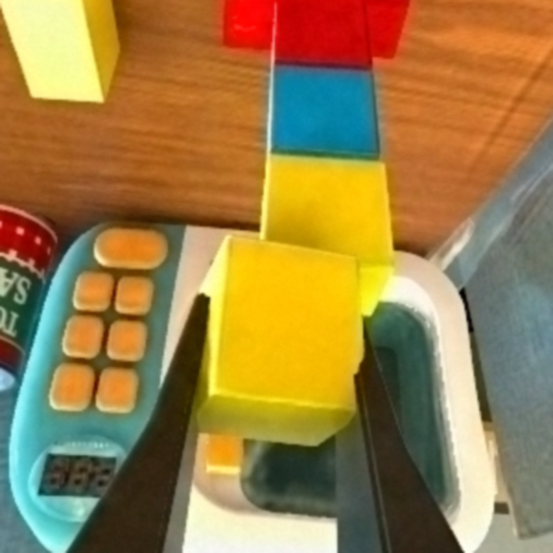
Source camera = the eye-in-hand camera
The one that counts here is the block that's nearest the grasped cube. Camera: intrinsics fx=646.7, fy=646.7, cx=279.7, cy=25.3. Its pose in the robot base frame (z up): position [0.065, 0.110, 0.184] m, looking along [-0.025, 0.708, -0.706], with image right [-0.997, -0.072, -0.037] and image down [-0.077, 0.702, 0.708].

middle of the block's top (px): [321, 290]
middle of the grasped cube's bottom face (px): [276, 272]
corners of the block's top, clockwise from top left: [261, 259], [396, 268], [374, 317], [255, 309]
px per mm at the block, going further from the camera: 1.7
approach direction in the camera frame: [0.04, -0.71, 0.71]
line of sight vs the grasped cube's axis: 67 degrees
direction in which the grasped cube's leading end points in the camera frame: [0.04, -0.71, 0.70]
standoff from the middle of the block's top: 3 mm
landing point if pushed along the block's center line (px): [276, 257]
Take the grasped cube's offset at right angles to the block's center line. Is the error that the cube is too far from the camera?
No
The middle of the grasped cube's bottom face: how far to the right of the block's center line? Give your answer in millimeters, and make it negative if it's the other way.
-11
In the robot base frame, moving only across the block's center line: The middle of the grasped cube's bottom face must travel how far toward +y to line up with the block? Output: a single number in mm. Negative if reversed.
16
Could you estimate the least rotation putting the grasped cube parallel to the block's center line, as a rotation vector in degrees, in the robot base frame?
[1, 0, 0]
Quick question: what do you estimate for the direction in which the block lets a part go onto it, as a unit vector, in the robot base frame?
[0.00, 0.00, -1.00]
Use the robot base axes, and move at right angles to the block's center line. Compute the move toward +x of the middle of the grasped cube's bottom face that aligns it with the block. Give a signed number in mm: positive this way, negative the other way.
-12
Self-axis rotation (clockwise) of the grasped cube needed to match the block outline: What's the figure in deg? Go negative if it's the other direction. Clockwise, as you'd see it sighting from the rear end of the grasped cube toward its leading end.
-12
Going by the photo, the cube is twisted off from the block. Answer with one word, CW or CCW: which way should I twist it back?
CCW
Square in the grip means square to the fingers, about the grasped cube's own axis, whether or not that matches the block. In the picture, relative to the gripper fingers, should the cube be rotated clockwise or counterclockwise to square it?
It should be rotated counterclockwise.
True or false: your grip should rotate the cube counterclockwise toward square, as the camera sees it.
True
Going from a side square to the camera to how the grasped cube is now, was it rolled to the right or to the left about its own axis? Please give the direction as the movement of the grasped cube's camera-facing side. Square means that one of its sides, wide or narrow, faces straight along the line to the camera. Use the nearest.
right
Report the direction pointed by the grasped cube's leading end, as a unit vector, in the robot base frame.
[0.00, -0.01, -1.00]
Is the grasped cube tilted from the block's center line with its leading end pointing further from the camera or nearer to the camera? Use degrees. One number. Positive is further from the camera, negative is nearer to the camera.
-1
